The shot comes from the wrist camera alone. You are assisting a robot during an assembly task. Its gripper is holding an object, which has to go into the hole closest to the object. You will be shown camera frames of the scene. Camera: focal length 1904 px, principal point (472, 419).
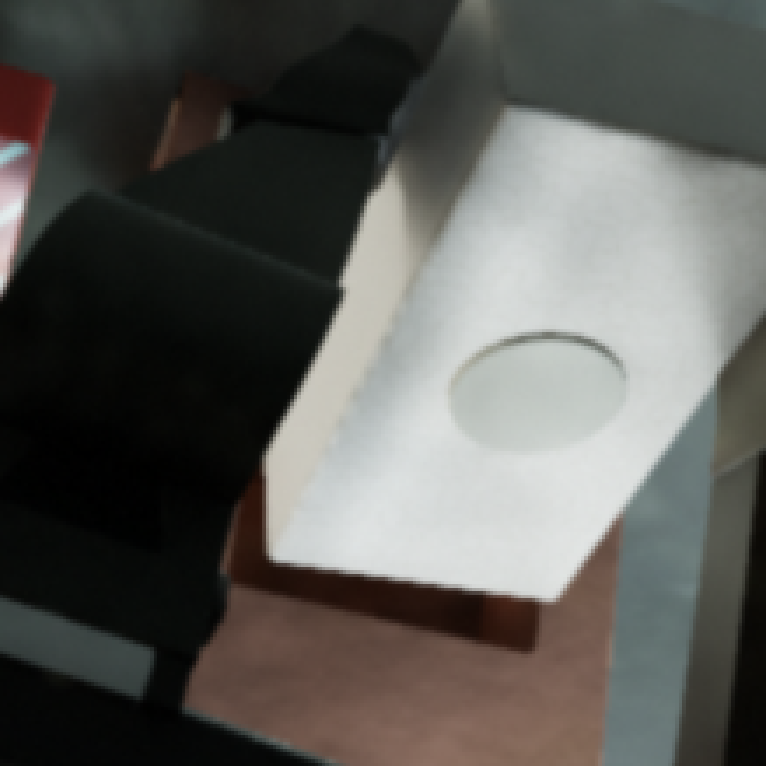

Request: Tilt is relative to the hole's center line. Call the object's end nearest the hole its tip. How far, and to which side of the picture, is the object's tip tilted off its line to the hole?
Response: 3° to the left
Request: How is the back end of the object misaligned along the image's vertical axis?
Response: Tilted up
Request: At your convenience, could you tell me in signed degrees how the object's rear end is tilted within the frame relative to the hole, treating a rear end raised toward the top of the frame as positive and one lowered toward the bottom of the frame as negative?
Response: +14°
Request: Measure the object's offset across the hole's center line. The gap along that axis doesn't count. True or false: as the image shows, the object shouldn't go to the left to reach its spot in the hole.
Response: True
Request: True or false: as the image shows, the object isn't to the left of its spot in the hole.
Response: False
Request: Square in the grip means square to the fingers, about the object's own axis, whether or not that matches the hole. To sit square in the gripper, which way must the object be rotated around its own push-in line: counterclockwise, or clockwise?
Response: It must be rotated clockwise, by 13 degrees.
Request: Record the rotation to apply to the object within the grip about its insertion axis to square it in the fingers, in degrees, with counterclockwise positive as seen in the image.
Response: -13°
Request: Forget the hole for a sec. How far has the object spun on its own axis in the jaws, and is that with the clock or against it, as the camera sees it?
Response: 13 degrees against the clock
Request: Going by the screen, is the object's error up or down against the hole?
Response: The error is down on the screen.
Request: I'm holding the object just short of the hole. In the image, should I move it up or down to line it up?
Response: up
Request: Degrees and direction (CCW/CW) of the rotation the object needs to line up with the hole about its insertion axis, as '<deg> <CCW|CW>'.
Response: 7 CW
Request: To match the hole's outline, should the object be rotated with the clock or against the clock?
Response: with
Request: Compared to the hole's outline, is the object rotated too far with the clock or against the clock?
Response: against
